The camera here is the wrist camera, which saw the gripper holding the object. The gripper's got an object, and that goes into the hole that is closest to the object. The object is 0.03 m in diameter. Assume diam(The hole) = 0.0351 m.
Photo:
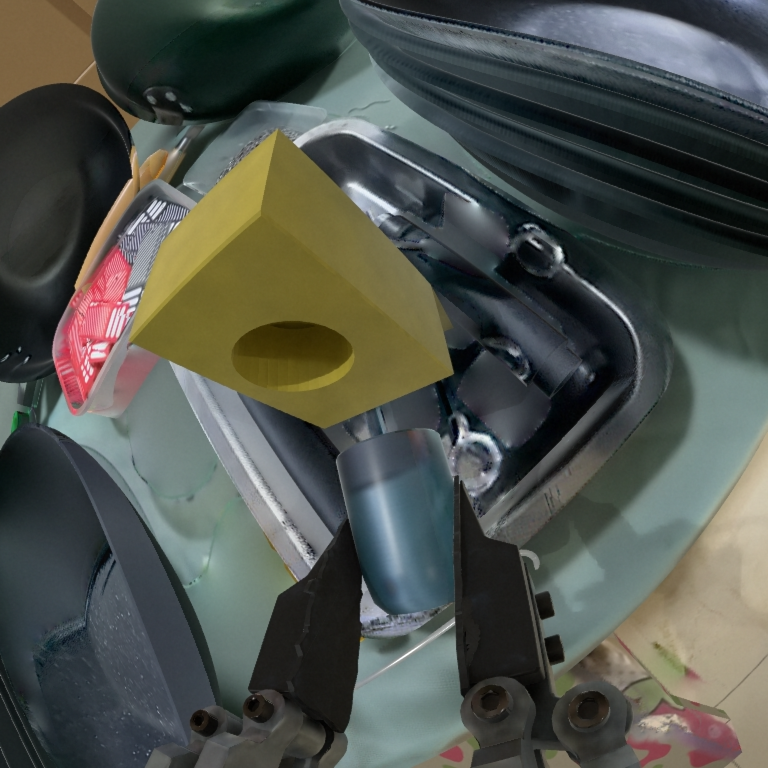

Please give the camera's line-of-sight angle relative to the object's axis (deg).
75 deg

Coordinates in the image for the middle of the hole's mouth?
(292, 360)

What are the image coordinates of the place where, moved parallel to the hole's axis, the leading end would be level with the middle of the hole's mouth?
(378, 375)

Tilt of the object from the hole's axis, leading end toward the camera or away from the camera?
toward

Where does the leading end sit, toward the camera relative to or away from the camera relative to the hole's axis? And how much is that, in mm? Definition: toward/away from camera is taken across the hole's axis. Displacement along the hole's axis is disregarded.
away, 11.3 mm

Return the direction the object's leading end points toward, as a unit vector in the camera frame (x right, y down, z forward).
[-0.24, -0.88, 0.41]

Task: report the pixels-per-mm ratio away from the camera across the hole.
2.0

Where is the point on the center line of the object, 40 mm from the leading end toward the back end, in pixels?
(424, 587)

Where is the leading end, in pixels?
(387, 448)

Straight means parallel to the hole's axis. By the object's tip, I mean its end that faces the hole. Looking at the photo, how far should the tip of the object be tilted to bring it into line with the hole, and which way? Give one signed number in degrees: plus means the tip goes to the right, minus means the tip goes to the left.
7°

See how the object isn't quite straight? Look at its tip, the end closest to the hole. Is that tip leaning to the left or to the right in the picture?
Left

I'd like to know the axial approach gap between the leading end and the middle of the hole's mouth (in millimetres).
24.0 mm

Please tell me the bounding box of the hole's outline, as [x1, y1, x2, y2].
[231, 321, 354, 391]

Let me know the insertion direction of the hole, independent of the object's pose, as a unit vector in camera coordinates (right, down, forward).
[-0.12, -0.86, 0.50]
